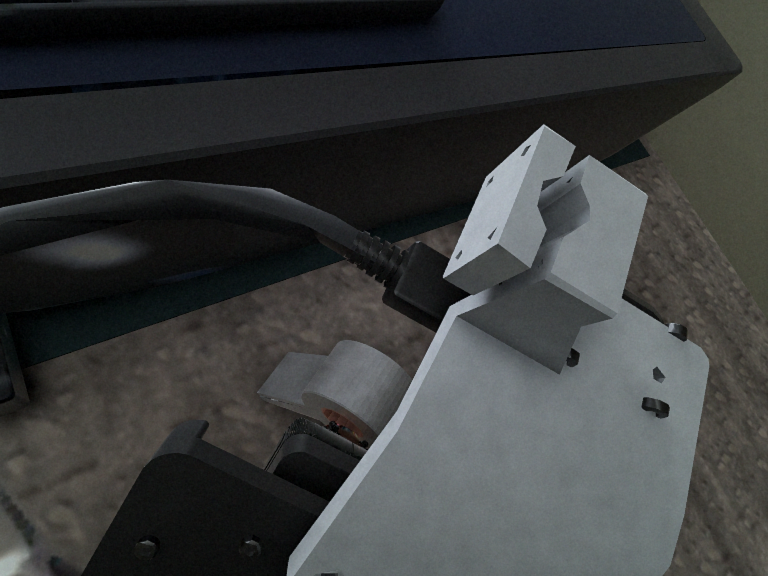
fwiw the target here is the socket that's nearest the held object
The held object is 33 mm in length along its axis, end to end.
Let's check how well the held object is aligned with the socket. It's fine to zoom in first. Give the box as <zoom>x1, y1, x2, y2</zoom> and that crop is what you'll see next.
<zoom>300, 370, 400, 470</zoom>
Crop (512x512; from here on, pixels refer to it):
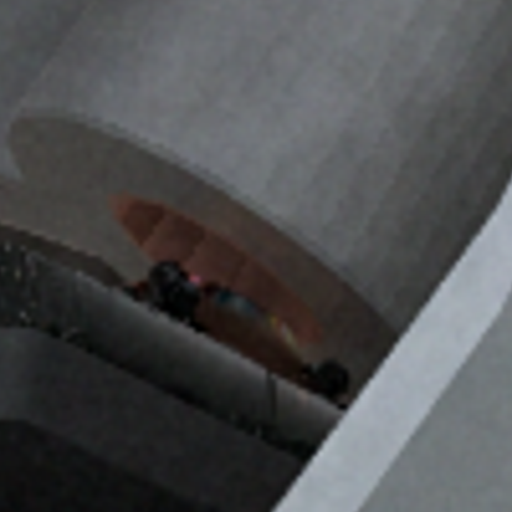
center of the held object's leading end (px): [227, 304]
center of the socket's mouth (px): [214, 270]
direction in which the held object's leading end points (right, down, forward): [0.38, -0.79, 0.48]
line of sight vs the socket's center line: 76°
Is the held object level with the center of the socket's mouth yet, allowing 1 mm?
yes
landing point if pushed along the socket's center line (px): [233, 294]
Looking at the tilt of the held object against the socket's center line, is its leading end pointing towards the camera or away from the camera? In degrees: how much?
towards, 3°
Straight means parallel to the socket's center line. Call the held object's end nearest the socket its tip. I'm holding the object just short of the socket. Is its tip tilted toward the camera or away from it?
Toward the camera.
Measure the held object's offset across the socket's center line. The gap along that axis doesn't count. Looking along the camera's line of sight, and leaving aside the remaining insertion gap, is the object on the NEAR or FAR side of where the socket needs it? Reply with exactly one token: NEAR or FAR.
FAR
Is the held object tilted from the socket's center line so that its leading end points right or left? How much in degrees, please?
left, 8°
